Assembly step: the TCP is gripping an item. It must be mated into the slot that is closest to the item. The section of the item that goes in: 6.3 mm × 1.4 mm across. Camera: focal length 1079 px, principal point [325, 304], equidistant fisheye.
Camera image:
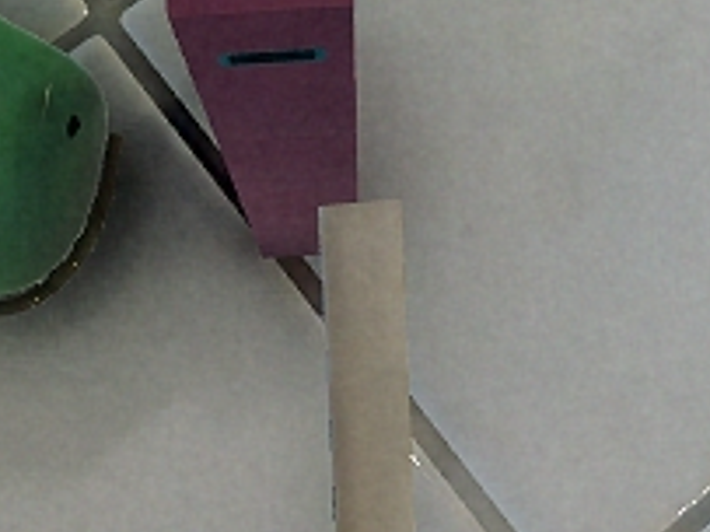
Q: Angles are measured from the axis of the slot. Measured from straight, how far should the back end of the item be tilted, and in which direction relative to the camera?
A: 16°, toward the camera

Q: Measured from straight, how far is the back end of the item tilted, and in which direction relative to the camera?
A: 16°, away from the camera

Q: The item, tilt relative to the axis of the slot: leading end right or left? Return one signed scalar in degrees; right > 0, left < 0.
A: 0
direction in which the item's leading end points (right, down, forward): [-0.05, -1.00, -0.08]
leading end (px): [359, 201]

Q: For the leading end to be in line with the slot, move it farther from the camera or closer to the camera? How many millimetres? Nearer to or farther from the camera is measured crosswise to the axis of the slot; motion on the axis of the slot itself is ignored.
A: 0.3 mm closer
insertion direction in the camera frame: [-0.05, -0.98, 0.19]
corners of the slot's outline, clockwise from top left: [226, 55], [315, 49], [316, 59], [229, 65]
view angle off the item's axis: 89°
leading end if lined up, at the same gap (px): [276, 204]
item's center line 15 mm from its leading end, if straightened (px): [369, 398]
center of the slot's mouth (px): [272, 57]
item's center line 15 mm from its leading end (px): [368, 396]
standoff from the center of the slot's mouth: 12.2 mm
